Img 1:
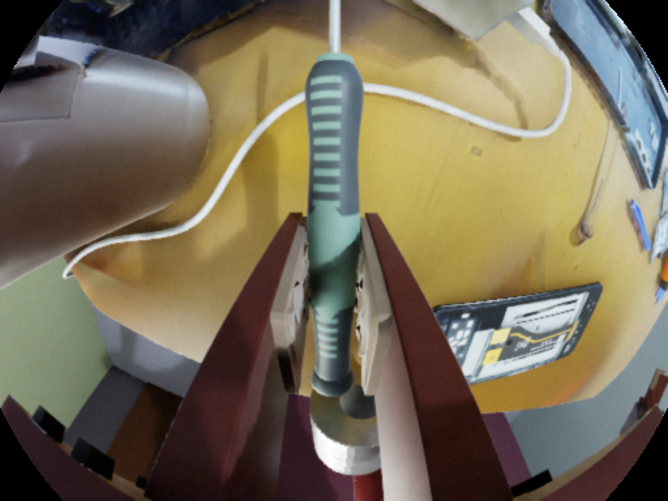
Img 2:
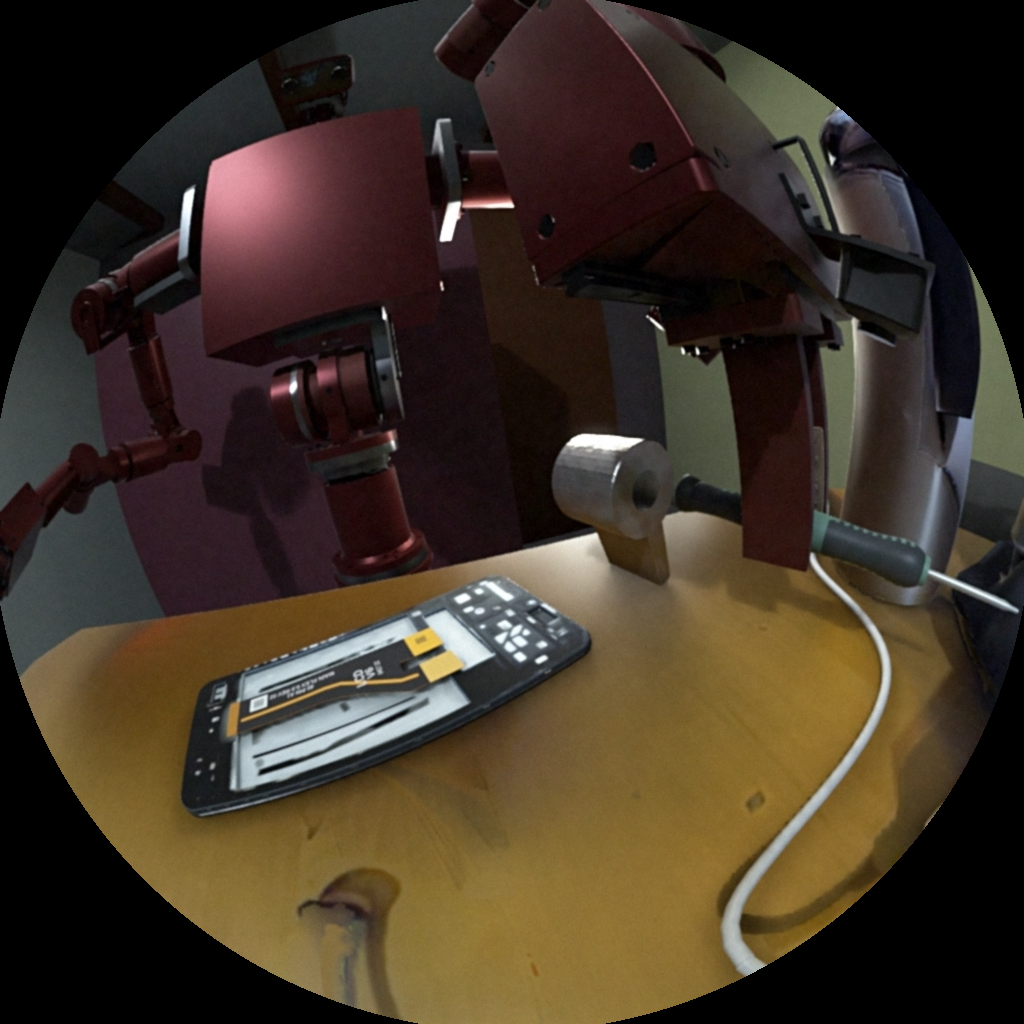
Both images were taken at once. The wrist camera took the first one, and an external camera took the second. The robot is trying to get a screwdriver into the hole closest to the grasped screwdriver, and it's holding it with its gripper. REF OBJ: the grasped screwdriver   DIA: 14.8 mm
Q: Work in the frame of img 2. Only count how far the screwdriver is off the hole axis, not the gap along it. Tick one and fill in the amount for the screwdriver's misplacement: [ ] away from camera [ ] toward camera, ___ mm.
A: Away from camera, 10.8 mm
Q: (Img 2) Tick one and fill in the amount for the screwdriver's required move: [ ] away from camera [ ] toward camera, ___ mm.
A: Toward camera, 10.8 mm
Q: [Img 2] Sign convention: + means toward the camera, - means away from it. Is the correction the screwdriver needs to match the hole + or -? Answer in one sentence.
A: The correction is +.
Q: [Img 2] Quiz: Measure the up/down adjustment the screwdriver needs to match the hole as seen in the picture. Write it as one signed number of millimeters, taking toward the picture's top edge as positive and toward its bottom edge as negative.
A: -2.6 mm
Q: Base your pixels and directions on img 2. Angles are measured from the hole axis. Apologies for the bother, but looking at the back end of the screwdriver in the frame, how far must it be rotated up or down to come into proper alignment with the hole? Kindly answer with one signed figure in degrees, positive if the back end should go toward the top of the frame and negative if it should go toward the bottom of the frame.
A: +2.5°
